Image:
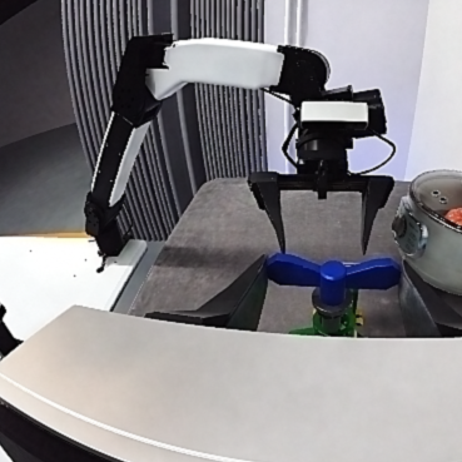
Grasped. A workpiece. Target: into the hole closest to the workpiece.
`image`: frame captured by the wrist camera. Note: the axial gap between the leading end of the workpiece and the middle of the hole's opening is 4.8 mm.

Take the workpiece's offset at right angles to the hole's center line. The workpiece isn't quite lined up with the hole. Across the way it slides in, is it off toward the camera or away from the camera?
toward
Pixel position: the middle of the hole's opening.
(334, 319)
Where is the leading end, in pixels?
(330, 326)
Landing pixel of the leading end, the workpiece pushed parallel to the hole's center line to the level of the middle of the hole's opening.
(330, 331)
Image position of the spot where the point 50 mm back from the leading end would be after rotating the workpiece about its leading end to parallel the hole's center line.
(333, 270)
